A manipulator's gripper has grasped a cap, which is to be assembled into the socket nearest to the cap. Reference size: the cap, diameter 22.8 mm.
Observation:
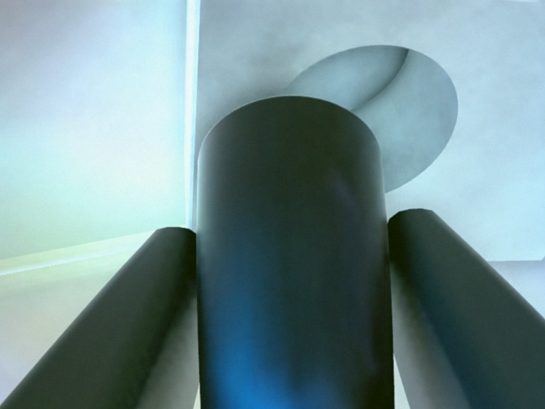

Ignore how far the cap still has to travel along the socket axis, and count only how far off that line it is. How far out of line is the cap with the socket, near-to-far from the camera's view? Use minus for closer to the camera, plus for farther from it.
-5 mm

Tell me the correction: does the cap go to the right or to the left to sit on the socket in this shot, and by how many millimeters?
To the right, 10 millimeters

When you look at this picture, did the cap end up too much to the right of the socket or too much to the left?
left

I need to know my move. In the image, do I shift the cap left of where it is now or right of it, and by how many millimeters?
Right of it, 10 mm

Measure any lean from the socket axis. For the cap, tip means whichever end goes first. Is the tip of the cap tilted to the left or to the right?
The tip is tilted to the right.
